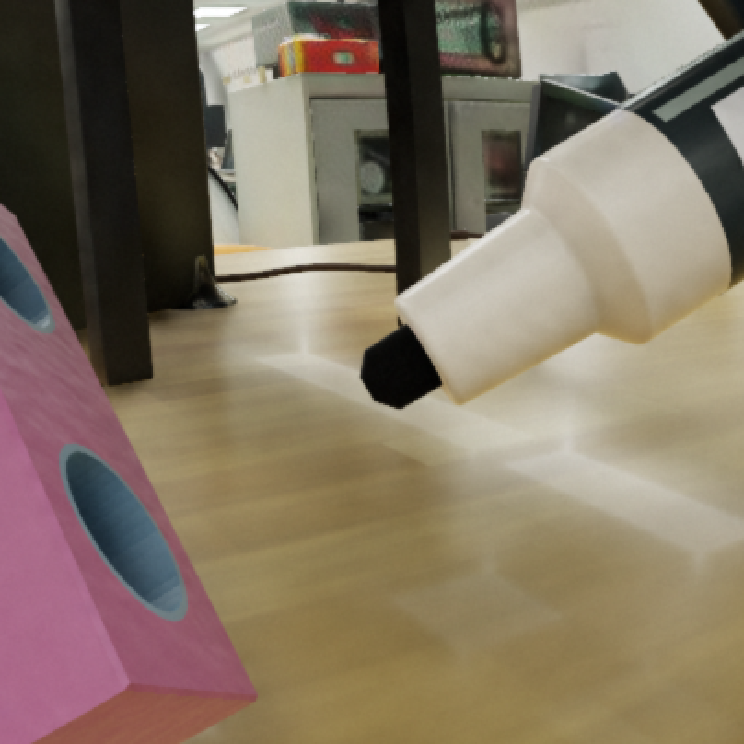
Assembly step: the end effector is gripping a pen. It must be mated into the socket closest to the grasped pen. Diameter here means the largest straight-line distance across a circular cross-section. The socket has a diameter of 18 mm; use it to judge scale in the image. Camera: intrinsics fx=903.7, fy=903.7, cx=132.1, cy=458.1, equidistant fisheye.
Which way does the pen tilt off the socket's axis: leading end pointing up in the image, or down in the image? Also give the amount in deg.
3° up

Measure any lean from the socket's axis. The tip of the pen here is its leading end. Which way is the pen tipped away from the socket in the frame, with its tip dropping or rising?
rising

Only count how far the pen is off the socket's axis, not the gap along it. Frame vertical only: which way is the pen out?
Toward the bottom

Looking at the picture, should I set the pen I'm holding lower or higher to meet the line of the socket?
higher

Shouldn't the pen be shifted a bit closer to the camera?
No

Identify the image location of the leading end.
[367, 389]

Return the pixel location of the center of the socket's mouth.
[126, 530]

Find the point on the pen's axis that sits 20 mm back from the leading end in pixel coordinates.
[564, 267]

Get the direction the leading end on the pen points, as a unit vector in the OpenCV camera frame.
[-0.82, 0.51, 0.26]

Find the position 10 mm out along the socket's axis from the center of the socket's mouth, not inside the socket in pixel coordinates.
[211, 473]

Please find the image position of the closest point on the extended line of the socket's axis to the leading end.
[357, 374]

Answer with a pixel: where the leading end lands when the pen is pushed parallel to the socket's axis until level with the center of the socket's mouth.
[118, 555]

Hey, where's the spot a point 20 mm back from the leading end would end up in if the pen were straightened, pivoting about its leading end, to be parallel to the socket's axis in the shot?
[557, 256]
